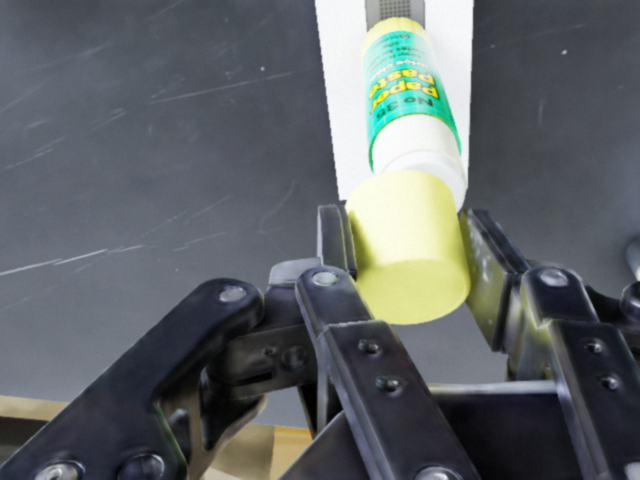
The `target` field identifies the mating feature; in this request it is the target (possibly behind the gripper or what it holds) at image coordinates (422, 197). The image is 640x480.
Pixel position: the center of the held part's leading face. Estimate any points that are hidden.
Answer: (399, 208)
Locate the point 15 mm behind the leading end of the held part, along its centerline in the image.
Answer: (404, 250)
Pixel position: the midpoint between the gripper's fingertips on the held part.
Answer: (399, 240)
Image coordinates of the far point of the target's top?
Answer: (427, 231)
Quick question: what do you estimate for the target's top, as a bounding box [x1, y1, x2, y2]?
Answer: [380, 161, 466, 231]
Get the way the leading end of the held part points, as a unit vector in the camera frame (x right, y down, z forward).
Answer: [-0.02, -0.77, 0.64]
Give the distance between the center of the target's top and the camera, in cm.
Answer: 18.5 cm
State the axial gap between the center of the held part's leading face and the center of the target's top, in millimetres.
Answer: 8.2
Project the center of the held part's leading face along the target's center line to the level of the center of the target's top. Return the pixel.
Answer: (396, 192)
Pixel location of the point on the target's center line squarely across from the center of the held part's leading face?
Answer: (425, 214)
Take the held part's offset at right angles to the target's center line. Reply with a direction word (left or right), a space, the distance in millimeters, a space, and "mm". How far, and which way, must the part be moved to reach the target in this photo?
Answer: right 7.0 mm
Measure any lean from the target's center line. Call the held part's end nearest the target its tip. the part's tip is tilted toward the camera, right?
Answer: yes
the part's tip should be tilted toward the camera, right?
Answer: no
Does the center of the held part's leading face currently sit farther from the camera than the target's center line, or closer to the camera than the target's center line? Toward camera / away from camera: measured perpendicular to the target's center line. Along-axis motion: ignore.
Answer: closer
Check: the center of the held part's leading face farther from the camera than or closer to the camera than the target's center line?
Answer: closer
